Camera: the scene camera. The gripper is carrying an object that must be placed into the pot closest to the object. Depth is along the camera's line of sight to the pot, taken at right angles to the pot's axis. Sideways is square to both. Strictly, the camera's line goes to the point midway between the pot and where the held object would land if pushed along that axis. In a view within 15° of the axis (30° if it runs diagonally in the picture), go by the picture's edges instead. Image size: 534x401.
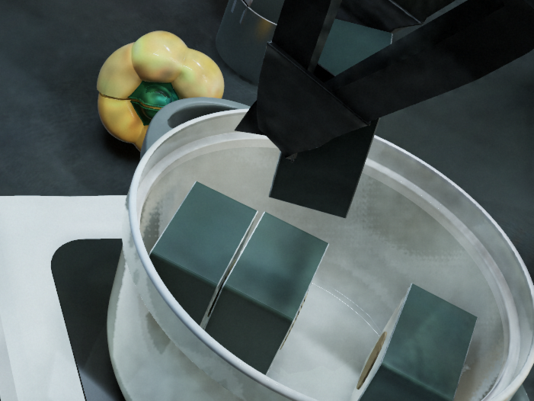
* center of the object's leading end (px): (314, 169)
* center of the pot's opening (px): (335, 244)
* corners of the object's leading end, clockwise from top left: (286, 123), (357, 142), (345, 220), (267, 198)
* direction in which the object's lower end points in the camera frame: [-0.16, 0.82, 0.55]
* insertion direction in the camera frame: [-0.24, 0.77, 0.59]
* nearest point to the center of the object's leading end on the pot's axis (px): (360, 195)
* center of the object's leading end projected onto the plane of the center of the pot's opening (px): (292, 218)
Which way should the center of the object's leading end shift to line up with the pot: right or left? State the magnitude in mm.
13.6 mm right
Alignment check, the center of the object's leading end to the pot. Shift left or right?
right
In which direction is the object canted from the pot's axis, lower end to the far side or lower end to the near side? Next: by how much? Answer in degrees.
1 deg to the near side
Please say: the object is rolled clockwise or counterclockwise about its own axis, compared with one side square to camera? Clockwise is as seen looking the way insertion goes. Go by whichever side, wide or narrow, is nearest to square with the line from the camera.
counterclockwise
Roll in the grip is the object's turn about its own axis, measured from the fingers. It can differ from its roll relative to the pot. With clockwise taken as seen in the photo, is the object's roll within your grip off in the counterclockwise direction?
Yes
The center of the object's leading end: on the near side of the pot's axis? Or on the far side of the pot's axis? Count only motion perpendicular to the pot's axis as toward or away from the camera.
far side
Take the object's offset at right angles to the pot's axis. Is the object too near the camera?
No
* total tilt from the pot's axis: 6 deg
